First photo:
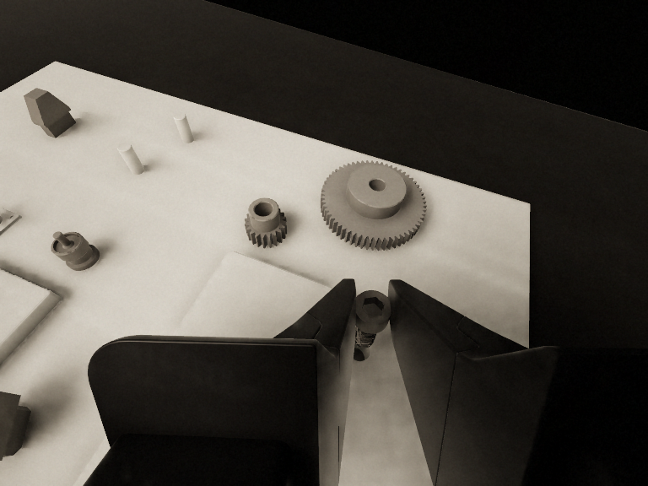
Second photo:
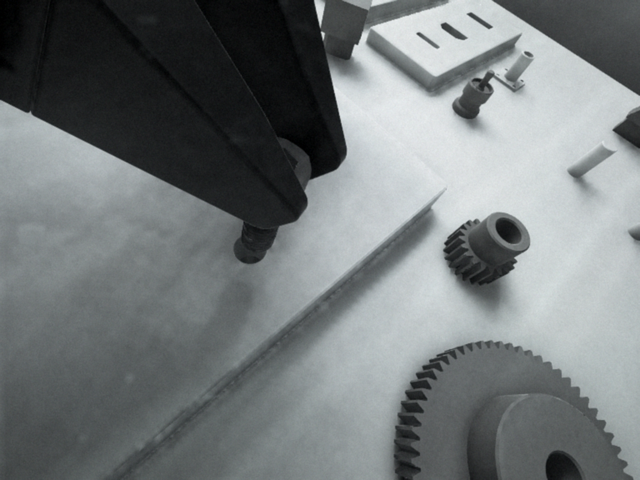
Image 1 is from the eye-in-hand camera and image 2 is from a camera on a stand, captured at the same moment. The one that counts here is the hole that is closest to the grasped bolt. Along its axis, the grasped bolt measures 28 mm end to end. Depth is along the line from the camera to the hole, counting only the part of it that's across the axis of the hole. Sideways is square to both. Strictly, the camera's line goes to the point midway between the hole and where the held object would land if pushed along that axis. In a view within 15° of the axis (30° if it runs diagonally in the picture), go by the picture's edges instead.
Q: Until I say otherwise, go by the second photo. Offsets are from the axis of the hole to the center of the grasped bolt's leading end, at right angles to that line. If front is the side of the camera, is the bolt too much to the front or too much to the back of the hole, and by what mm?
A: Too much to the front, 2 mm.

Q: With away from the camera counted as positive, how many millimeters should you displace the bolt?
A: 2 mm

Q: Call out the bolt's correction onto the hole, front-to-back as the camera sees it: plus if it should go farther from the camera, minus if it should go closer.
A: +2 mm

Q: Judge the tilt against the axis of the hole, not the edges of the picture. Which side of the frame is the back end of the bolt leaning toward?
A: Right

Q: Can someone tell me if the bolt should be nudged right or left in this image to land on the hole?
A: It should be nudged left.

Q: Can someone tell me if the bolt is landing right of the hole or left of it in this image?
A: It's landing right of it.

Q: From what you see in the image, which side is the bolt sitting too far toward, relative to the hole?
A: The right
